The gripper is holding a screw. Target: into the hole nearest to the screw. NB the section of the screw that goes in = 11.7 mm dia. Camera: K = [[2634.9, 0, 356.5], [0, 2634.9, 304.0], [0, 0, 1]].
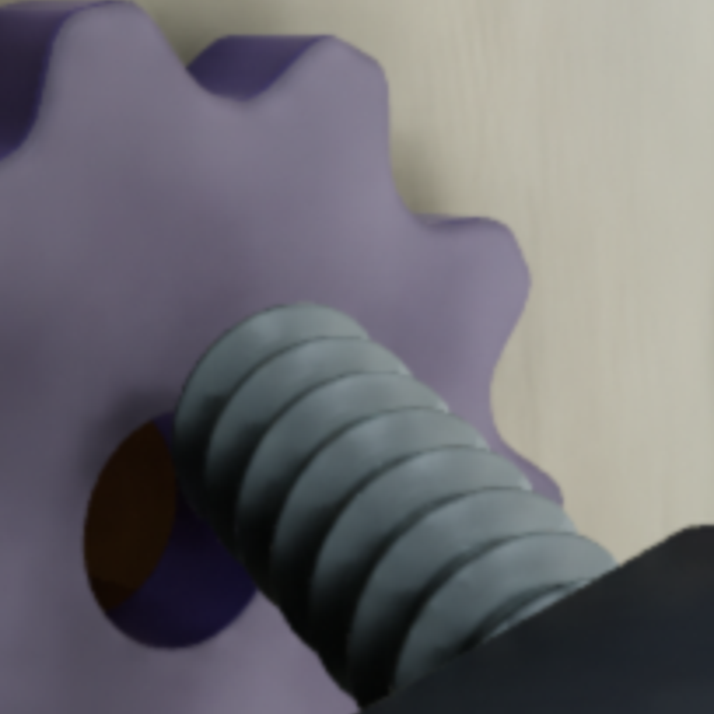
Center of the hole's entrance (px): (184, 529)
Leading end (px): (272, 397)
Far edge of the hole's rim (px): (275, 546)
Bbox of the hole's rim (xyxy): [85, 410, 277, 649]
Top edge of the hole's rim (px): (209, 411)
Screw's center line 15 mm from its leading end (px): (406, 538)
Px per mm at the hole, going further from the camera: 15.8
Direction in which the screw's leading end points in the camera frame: [-0.41, -0.37, 0.84]
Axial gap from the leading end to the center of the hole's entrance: 8 mm
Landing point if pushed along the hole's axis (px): (175, 381)
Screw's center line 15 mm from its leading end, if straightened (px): (490, 434)

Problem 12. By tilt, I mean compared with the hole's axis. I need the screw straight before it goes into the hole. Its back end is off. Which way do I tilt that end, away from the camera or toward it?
Away from the camera.

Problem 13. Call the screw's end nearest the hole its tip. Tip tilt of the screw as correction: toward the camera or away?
As correction, the tip should be tilted 10.5° toward the camera.

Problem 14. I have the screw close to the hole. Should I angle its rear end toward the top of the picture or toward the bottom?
Top

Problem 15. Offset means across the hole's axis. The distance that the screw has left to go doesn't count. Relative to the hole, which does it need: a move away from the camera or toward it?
away

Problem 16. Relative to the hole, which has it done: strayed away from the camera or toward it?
toward
